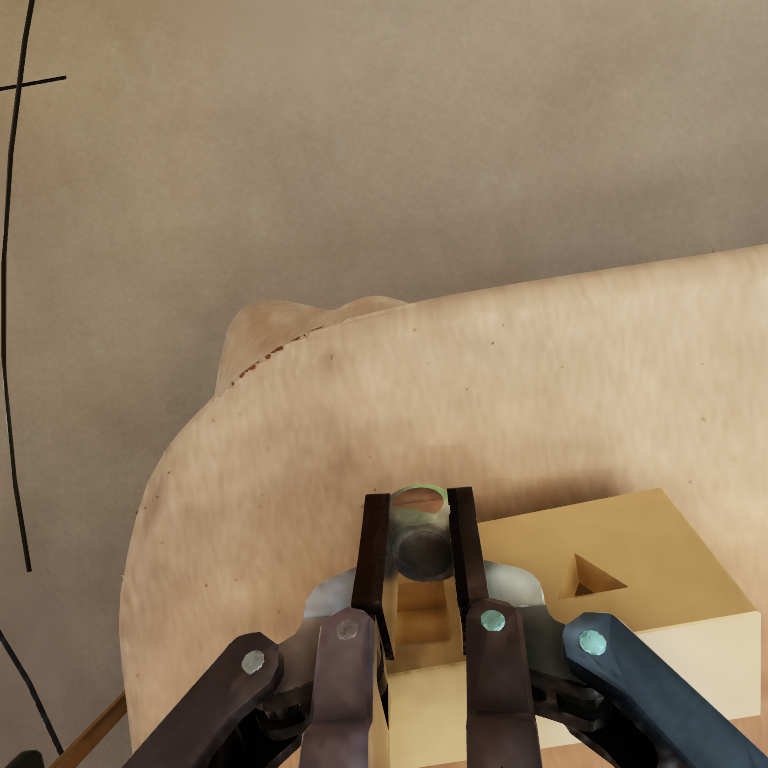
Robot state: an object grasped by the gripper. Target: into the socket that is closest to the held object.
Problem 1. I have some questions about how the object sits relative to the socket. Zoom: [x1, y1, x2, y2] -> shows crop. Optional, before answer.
[290, 400, 580, 690]
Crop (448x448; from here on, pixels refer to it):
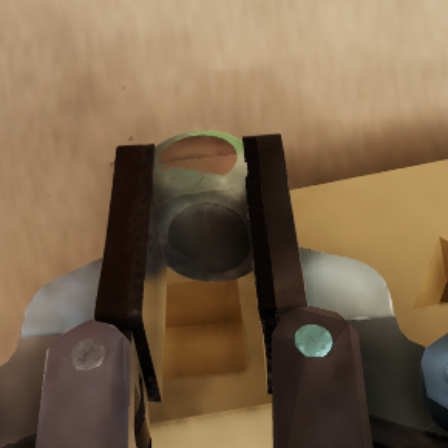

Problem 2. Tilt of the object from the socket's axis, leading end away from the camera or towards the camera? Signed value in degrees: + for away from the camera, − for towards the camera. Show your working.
If it were straight, the object would be seen about 50° from end-on
It's seen about 51° from end-on
Its back end leans 51 - 50 = 1° away from the camera, so its leading end points towards the camera
Answer: -1

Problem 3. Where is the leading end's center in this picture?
[216, 247]

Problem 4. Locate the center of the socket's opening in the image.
[183, 326]

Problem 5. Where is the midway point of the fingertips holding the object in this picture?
[207, 175]

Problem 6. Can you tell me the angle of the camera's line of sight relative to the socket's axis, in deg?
47°

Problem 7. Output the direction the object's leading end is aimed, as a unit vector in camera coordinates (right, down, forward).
[0.22, 0.90, 0.37]

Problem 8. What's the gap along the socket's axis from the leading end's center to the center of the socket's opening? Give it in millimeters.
14.4 mm

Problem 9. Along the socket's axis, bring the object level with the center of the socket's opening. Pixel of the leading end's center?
[232, 307]
